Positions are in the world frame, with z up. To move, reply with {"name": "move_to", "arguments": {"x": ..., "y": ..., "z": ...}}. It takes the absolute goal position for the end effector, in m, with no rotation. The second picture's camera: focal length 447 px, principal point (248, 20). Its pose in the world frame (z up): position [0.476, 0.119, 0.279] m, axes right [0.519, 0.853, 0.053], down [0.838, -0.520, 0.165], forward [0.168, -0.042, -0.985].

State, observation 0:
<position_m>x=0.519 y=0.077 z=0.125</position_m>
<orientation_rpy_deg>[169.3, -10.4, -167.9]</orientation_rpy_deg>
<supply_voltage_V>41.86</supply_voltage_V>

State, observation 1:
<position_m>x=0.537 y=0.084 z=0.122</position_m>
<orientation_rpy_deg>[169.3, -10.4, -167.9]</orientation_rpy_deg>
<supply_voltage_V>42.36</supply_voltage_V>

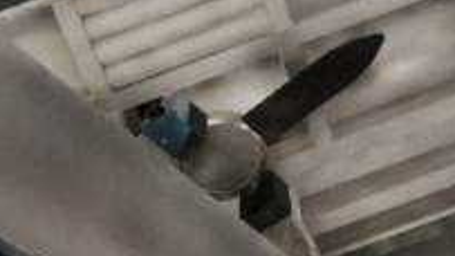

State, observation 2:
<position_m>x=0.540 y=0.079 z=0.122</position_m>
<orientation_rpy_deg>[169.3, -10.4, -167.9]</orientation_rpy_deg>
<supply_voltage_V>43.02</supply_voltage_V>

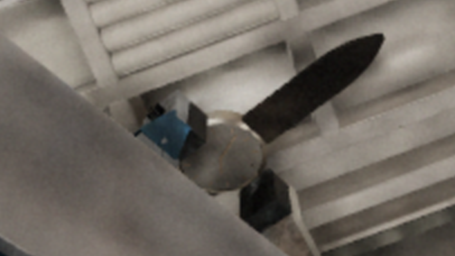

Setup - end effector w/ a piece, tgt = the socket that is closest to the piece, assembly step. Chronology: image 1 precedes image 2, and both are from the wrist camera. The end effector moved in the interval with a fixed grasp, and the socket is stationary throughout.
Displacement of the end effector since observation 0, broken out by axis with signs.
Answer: x=0.021 y=0.002 z=-0.003

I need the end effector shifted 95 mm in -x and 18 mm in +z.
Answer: {"name": "move_to", "arguments": {"x": 0.445, "y": 0.079, "z": 0.140}}

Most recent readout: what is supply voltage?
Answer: 43.02 V
